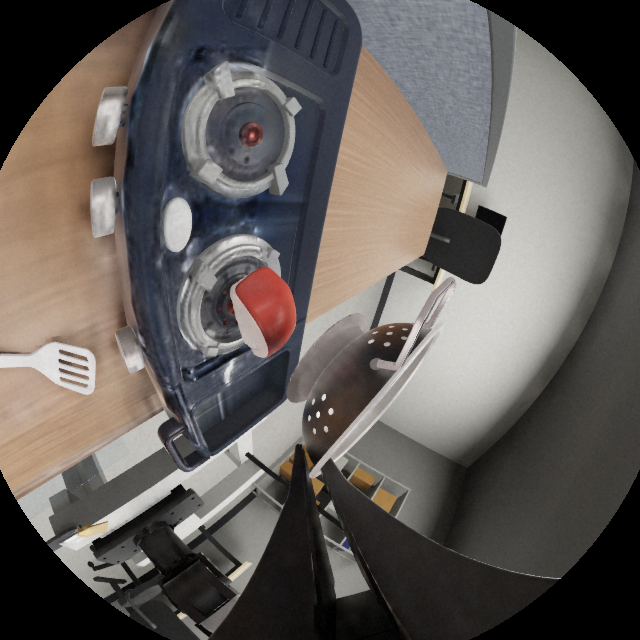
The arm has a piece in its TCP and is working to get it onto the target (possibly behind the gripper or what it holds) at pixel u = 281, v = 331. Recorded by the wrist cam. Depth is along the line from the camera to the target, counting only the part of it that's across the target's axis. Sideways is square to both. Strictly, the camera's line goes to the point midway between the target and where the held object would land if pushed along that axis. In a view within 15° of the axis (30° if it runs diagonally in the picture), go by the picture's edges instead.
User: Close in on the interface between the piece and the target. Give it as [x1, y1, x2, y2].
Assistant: [190, 240, 420, 470]
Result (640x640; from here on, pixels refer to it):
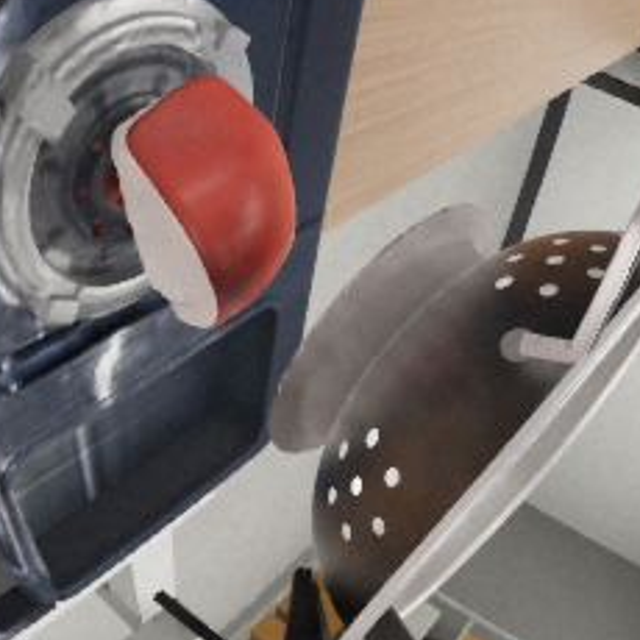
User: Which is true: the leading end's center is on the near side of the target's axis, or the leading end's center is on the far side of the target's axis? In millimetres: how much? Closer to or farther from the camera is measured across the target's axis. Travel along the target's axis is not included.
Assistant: Far side, 8 mm
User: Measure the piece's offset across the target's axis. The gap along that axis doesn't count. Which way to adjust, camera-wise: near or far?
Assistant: Near.
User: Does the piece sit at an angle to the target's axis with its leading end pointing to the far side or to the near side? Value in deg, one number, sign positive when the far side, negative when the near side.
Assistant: 2
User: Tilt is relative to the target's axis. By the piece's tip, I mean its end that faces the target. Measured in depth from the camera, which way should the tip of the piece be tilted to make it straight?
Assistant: Toward the camera
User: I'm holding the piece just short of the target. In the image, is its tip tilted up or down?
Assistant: Up
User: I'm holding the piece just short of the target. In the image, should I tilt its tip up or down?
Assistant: Down
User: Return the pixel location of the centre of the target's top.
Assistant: (255, 254)
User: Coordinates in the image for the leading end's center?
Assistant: (386, 334)
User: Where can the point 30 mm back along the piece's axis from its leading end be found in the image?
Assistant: (505, 434)
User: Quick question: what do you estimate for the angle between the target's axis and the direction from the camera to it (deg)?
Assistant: 59°
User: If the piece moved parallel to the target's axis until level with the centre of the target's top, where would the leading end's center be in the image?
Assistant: (271, 264)
